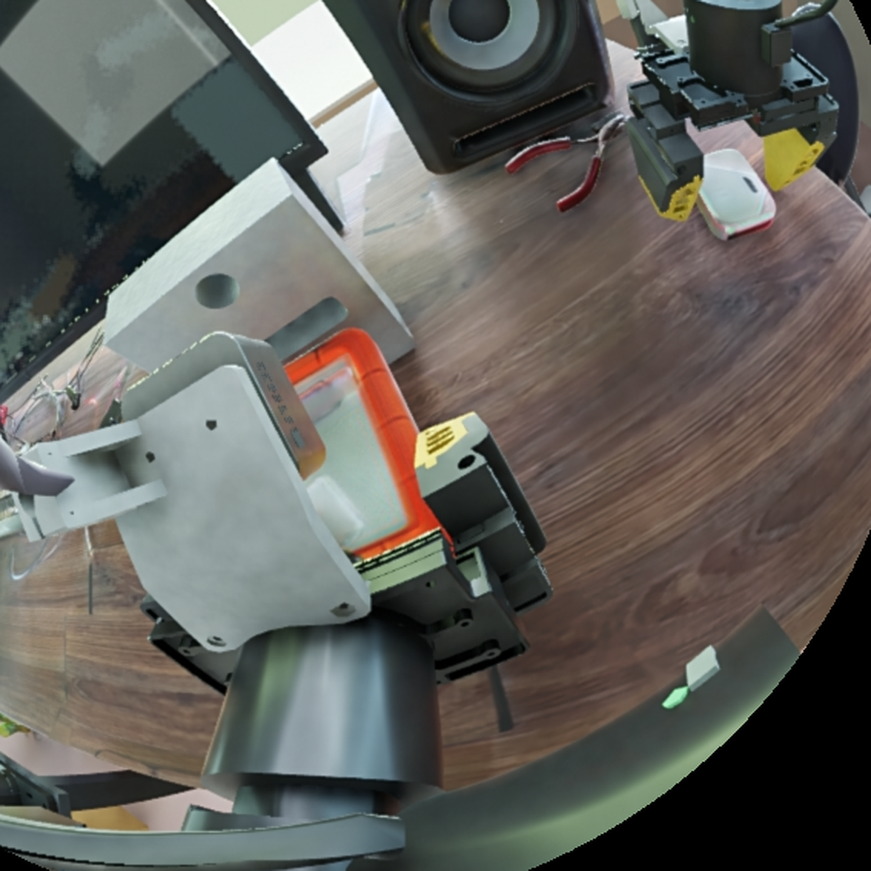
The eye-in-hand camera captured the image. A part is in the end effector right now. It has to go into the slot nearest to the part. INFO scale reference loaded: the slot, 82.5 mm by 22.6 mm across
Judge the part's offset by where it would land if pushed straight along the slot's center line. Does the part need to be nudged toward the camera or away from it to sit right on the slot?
Toward it

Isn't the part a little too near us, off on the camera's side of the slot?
No

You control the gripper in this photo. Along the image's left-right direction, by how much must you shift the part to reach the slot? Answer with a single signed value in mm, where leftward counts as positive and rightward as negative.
+8.1 mm

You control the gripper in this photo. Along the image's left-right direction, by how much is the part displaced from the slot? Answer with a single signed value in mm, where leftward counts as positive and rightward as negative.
-8.1 mm

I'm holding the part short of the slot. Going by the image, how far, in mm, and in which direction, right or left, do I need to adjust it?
8.1 mm, left
